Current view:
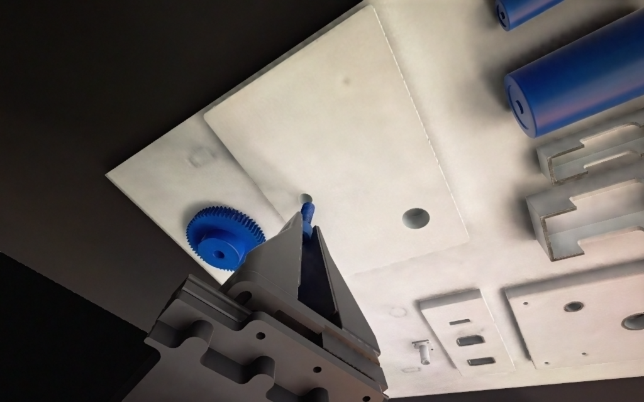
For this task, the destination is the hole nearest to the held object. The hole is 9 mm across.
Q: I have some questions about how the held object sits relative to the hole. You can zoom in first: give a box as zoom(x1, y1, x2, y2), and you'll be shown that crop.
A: zoom(260, 160, 360, 260)
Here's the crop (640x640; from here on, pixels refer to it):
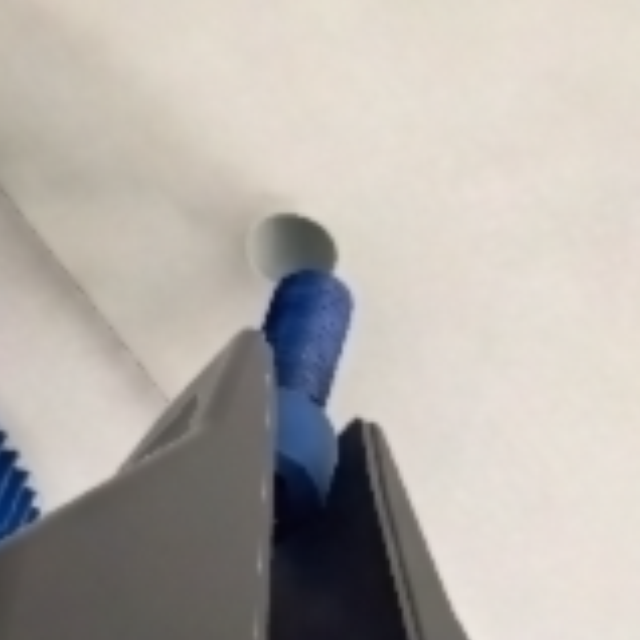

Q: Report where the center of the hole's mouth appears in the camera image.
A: [291, 252]

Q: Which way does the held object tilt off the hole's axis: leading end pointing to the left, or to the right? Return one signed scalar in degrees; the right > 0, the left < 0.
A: 0

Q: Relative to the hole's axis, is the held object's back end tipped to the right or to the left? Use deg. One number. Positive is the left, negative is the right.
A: 0

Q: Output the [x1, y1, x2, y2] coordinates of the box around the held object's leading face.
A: [273, 268, 353, 333]

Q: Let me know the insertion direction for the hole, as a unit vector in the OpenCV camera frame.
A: [0.15, -0.57, 0.81]

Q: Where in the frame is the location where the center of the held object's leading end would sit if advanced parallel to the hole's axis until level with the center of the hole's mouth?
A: [326, 259]

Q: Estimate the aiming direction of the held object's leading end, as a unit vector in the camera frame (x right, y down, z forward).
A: [0.16, -0.59, 0.79]

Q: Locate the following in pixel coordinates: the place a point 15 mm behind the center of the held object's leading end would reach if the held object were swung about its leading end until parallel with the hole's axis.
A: [283, 397]

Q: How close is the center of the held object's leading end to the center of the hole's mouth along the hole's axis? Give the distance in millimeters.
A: 7.4 mm
